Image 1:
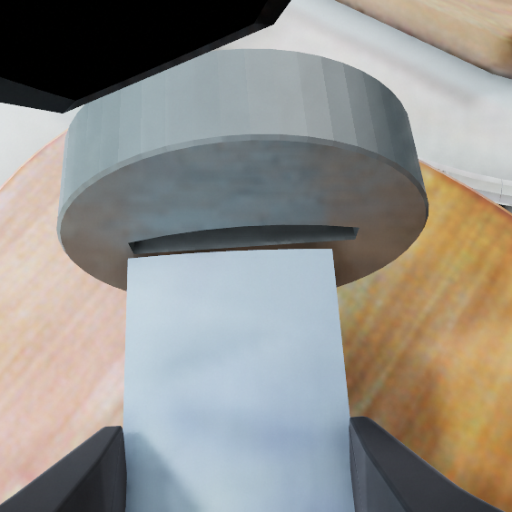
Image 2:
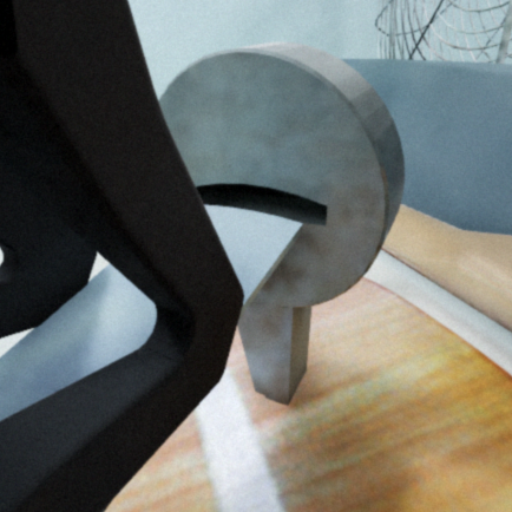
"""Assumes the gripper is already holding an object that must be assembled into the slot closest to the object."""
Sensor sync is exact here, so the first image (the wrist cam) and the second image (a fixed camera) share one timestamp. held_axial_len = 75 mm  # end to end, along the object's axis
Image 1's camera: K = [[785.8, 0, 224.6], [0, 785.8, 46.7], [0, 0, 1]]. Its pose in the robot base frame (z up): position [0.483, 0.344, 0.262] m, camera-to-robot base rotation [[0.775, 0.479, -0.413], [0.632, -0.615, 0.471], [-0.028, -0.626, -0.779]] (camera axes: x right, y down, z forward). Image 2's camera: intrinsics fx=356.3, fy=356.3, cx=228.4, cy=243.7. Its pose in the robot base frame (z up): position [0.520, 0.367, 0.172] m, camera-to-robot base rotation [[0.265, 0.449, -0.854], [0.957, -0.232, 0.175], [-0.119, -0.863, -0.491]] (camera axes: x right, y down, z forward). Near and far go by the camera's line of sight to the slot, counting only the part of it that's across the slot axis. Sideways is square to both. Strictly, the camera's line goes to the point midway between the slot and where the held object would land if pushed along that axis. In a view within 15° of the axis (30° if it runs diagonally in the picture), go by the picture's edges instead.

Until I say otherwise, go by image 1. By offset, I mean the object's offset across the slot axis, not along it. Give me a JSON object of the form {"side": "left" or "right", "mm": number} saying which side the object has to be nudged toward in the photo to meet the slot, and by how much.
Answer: {"side": "right", "mm": 2.5}
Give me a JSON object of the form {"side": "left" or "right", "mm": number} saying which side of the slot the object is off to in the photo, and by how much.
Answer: {"side": "left", "mm": 2.5}
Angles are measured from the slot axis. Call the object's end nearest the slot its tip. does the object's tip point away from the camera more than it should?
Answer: no
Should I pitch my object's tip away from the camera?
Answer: Yes.
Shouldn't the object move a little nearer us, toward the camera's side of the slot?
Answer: Yes
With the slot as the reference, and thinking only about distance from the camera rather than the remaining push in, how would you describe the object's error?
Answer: Further from the camera than the target
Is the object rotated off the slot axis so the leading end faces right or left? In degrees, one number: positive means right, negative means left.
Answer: 1
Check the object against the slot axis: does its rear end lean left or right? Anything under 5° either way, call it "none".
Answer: none
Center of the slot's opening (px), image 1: (243, 236)
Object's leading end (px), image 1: (229, 254)
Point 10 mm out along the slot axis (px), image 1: (247, 295)
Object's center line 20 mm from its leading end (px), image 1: (234, 381)
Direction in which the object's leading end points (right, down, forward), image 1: [-0.03, -0.86, 0.50]
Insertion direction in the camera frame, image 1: [-0.05, -0.78, 0.63]
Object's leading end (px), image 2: (234, 213)
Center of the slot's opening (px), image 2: (245, 200)
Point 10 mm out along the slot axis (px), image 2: (221, 218)
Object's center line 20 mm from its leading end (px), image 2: (183, 267)
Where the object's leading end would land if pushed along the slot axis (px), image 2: (237, 211)
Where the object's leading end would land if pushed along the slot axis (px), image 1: (229, 245)
